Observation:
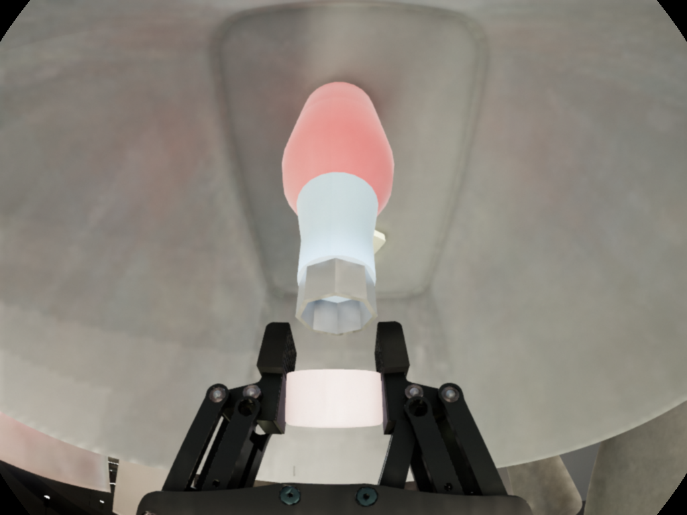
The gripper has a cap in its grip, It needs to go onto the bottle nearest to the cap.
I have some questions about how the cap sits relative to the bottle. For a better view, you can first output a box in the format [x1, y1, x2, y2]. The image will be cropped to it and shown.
[220, 250, 460, 490]
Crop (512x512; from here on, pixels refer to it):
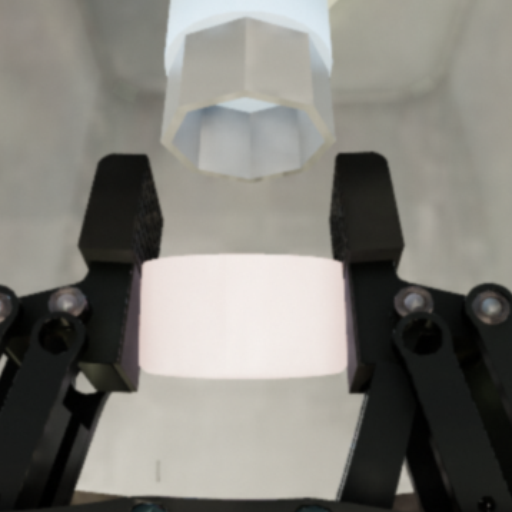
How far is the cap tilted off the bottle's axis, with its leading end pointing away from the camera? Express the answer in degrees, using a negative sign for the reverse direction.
-11.9
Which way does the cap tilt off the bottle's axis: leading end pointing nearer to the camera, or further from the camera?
nearer
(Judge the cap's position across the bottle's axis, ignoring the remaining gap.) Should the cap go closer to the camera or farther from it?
Closer
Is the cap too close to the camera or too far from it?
Too far
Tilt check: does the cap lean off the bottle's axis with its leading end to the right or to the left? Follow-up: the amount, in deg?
left, 0.6°
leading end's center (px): [242, 269]
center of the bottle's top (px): [248, 142]
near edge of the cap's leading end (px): [242, 254]
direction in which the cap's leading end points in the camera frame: [-0.01, -0.85, 0.53]
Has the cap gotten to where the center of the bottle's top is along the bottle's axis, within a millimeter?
no
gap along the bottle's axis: 13.9 mm
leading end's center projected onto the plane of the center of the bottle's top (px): [243, 188]
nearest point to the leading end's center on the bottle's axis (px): [247, 232]
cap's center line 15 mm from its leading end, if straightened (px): [242, 366]
